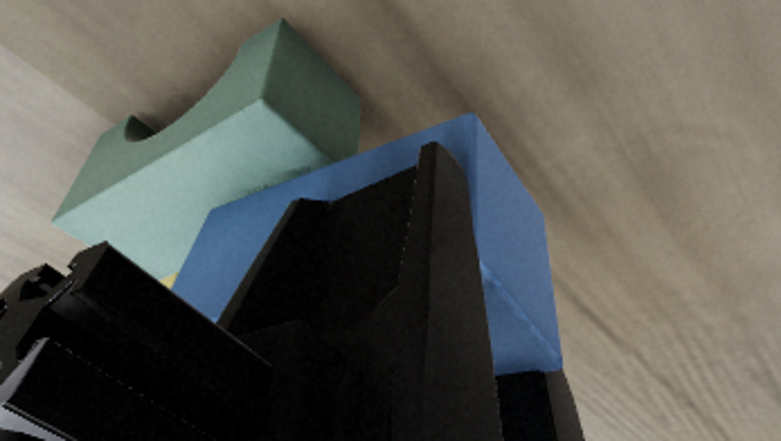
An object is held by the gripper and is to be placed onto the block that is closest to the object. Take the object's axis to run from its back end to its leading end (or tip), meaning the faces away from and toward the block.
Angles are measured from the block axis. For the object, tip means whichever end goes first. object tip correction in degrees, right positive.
-9

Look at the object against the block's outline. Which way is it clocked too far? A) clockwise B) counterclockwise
A

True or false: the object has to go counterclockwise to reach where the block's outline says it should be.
True.

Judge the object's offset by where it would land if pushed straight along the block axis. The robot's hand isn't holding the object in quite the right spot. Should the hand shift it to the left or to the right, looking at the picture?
It should shift it to the left.

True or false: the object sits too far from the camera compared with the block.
False

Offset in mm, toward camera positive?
12.5 mm
